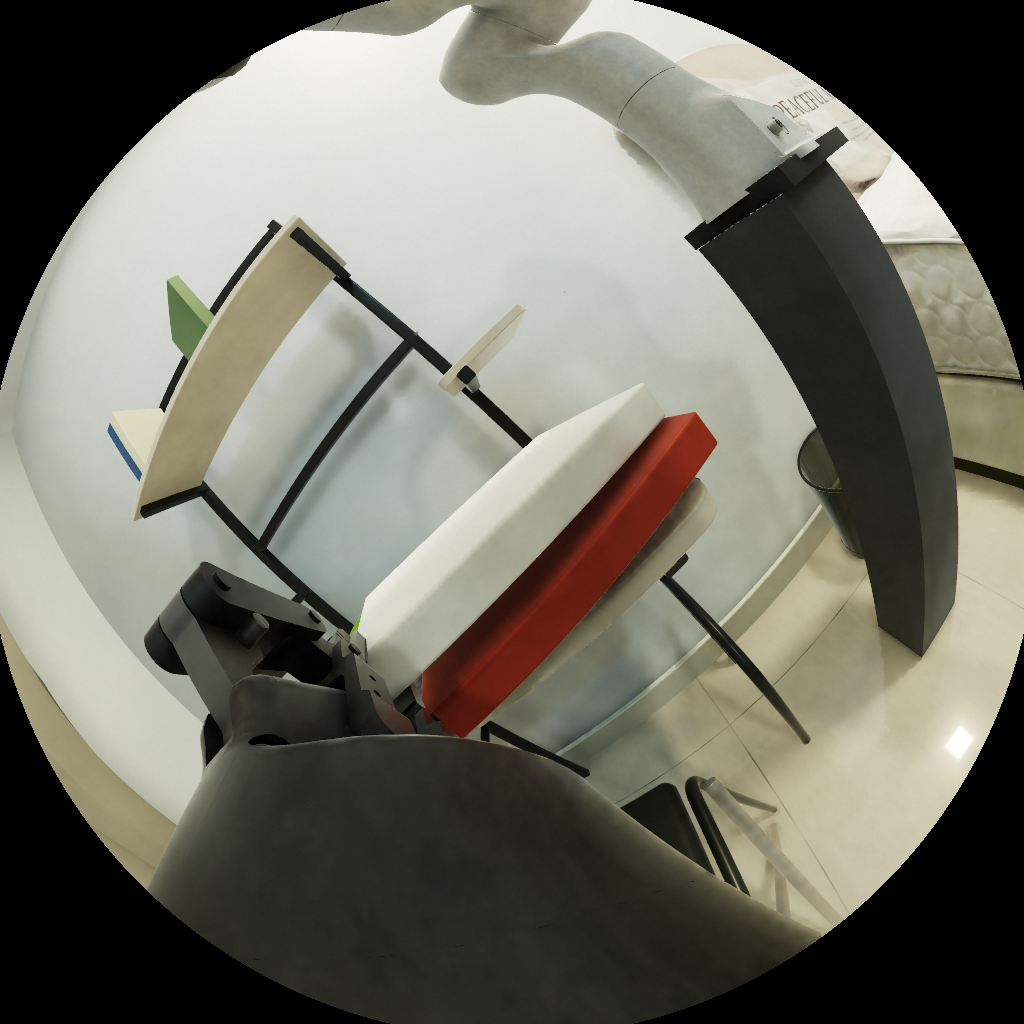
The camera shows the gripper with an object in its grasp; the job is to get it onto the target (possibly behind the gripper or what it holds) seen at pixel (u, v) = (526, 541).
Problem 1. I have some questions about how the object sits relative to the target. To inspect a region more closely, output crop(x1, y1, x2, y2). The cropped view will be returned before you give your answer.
crop(210, 300, 820, 910)
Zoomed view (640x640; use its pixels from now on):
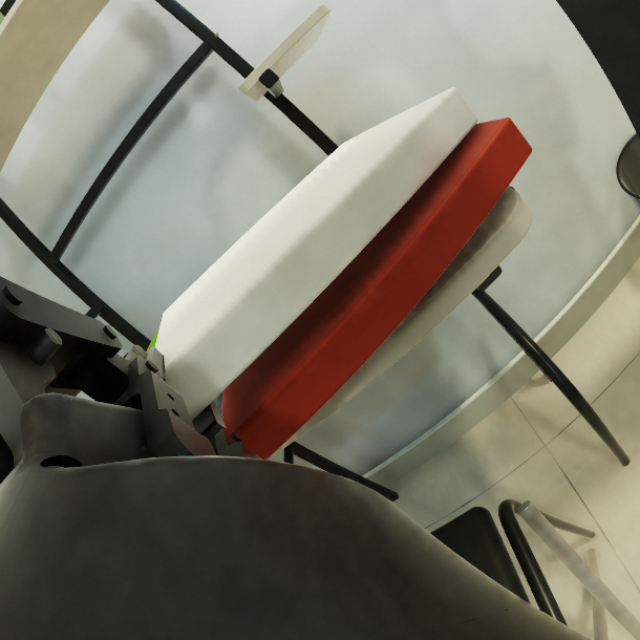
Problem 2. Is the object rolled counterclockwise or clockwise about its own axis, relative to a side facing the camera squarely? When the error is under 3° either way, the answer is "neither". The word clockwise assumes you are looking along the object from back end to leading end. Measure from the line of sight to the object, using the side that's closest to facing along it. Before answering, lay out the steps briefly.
Across its leading end, its midline runs from [184, 367] to [407, 146]
Square to the camera, that would run from [186, 354] to [422, 142]
So it's rolled about 11° counterclockwise
Answer: Counterclockwise
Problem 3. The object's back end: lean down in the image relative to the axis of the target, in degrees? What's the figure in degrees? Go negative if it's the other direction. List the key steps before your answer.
Leading end at [304, 248]
20 mm back along its center line: [282, 223]
If it were straight, that would be at [279, 226]
The difference has a component of 3.9 px up in the image
At about 1.72 px/mm, that's 3.9 / 1.72 = 2.3 mm
Its back end leans asin(2.3 / 20) = 7° that way, so its leading end points down in the image
Answer: -7
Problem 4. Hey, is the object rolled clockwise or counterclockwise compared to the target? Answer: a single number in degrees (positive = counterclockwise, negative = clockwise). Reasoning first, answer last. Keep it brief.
Across its leading end, its midline runs from [184, 367] to [407, 146]
Matched to the target, that would run from [186, 355] to [421, 142]
So it's rolled about 11° counterclockwise
Answer: 11
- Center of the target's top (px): [332, 253]
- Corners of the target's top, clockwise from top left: [394, 140], [509, 115], [218, 447], [224, 332]
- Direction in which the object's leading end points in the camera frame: [0.64, 0.74, 0.21]
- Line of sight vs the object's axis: 76°
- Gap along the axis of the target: 14.3 mm
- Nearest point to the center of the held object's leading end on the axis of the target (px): [315, 237]
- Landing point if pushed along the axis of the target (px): [322, 263]
